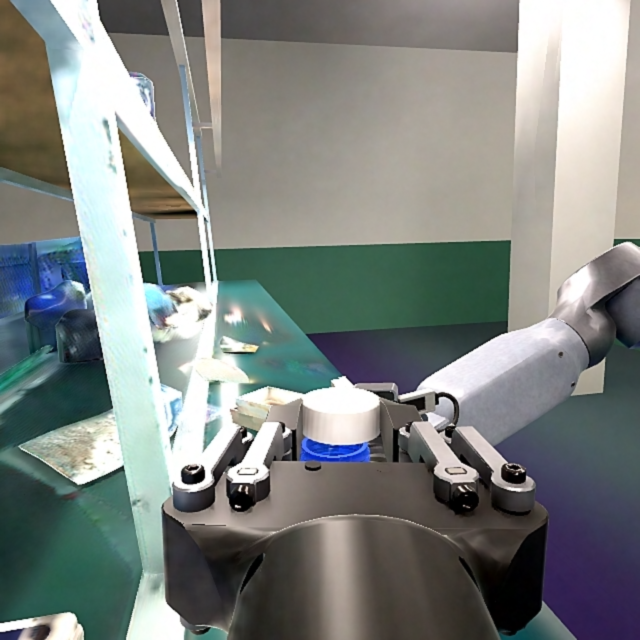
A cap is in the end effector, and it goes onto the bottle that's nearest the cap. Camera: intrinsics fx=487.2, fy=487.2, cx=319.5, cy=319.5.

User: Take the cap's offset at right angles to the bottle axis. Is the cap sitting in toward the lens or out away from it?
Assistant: out
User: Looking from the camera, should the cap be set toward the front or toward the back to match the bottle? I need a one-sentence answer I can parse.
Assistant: It should be set toward the front.
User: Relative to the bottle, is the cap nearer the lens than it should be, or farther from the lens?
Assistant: Farther
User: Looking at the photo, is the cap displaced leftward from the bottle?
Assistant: No
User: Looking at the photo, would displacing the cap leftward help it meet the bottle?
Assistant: Yes
